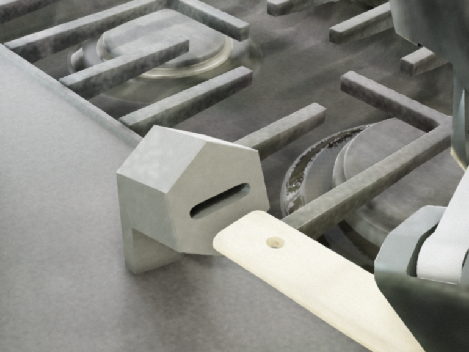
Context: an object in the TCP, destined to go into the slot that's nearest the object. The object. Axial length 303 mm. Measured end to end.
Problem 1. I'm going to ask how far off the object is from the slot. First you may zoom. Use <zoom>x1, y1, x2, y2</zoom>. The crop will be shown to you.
<zoom>100, 62, 390, 352</zoom>
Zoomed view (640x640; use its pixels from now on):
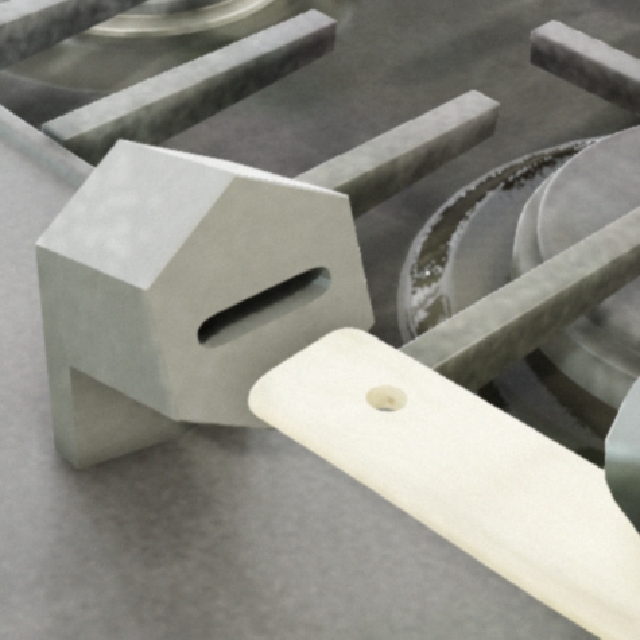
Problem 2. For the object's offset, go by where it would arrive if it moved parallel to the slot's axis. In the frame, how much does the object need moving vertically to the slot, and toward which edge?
7 mm, toward the top edge
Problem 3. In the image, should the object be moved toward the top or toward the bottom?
Top
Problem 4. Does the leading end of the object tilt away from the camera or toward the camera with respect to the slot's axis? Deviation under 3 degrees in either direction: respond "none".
toward
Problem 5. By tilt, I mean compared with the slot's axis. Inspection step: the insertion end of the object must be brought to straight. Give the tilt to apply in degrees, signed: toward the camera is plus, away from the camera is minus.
-19.8°
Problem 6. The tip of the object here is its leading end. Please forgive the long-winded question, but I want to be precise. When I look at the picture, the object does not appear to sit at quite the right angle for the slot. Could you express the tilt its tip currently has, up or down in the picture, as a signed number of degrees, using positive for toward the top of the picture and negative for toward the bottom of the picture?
+6.8°
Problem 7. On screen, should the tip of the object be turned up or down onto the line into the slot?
down
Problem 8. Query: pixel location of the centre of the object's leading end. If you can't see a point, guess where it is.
(297, 364)
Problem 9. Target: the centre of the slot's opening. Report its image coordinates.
(266, 307)
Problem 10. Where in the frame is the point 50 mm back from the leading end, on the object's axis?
(550, 515)
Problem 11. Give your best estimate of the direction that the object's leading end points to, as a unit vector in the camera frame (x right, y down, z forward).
[-0.73, -0.40, 0.55]
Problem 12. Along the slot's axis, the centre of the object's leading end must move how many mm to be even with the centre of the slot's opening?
14 mm
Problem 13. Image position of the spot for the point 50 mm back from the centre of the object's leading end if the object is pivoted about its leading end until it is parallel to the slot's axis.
(504, 453)
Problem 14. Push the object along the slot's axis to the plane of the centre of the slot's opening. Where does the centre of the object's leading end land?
(250, 344)
